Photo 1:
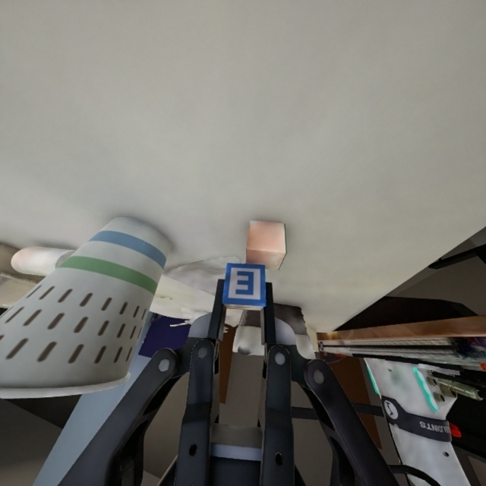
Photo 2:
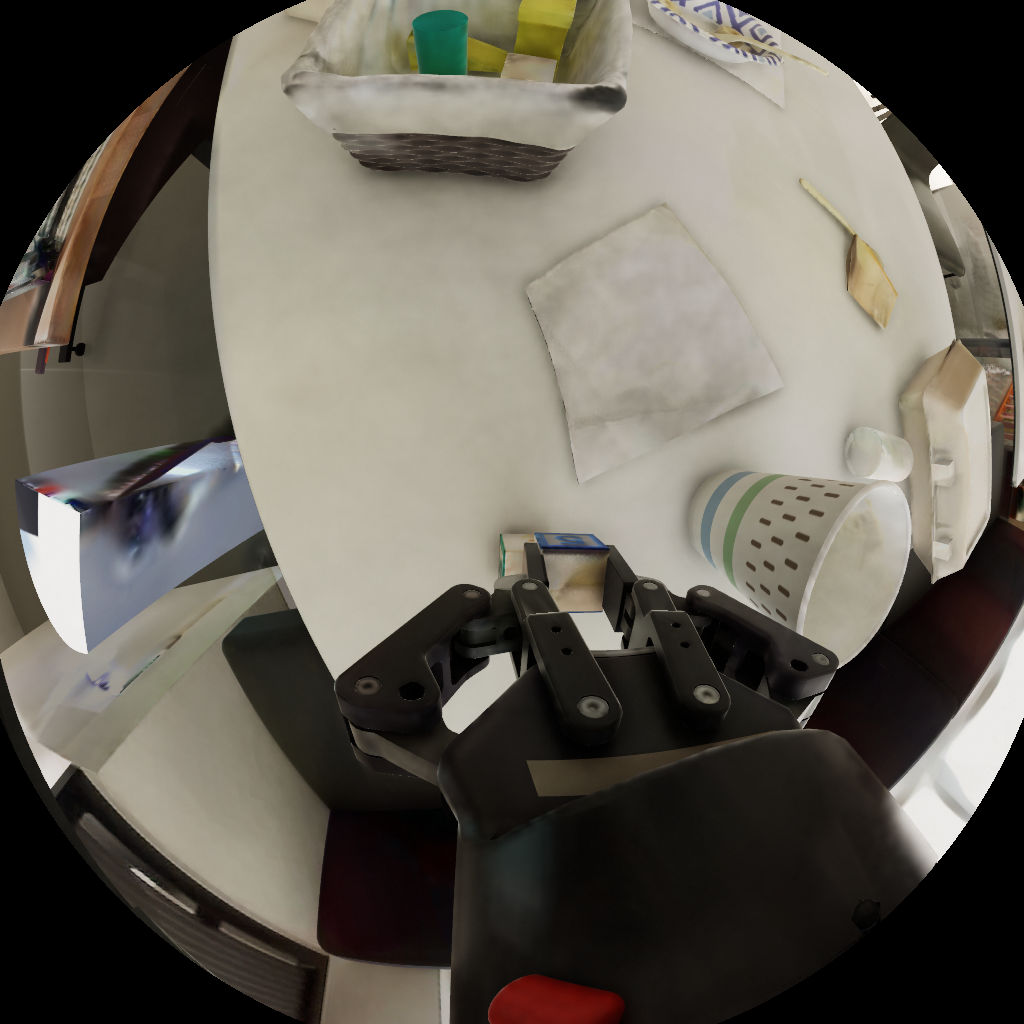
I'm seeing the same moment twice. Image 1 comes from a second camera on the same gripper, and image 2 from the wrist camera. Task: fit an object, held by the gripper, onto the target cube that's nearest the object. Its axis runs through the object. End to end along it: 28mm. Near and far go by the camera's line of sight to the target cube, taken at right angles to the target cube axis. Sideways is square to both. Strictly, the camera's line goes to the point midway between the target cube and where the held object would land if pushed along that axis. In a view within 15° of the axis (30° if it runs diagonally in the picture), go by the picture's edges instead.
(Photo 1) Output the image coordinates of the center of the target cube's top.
[264, 261]
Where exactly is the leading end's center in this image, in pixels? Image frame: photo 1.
[245, 270]
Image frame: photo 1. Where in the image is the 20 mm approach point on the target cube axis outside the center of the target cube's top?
[262, 286]
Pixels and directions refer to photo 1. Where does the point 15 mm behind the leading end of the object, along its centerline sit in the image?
[244, 288]
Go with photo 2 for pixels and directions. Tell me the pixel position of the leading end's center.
[562, 562]
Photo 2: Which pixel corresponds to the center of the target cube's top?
[531, 578]
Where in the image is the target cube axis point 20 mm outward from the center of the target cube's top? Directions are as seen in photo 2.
[537, 597]
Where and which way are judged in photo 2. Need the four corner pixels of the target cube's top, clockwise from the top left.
[503, 551], [562, 551], [557, 604], [501, 604]
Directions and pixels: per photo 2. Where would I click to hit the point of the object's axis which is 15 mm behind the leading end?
[567, 571]
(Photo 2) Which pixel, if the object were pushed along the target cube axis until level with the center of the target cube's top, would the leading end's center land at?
[560, 558]
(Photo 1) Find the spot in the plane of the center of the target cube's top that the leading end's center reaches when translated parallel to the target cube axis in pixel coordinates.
[246, 265]
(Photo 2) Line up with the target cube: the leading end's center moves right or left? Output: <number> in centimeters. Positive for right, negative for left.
-1.7
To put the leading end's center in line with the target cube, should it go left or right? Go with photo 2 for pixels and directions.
left
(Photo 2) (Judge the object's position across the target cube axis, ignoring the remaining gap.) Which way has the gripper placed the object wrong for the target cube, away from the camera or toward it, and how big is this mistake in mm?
Toward the camera, 3 mm.
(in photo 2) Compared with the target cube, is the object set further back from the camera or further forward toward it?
Further forward
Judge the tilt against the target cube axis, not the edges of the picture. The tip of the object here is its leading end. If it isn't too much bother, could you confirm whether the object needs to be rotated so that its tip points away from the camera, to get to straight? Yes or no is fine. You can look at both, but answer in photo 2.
No
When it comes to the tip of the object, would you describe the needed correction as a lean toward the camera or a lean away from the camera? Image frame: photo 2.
Toward
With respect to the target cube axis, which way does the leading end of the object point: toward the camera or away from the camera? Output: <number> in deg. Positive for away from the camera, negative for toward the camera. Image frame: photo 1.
-5.6
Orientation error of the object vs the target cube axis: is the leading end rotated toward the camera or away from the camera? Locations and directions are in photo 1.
toward
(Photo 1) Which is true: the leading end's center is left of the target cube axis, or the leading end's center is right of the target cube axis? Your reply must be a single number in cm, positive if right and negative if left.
-1.4
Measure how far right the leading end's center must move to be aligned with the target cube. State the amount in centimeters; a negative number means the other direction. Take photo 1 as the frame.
1.4
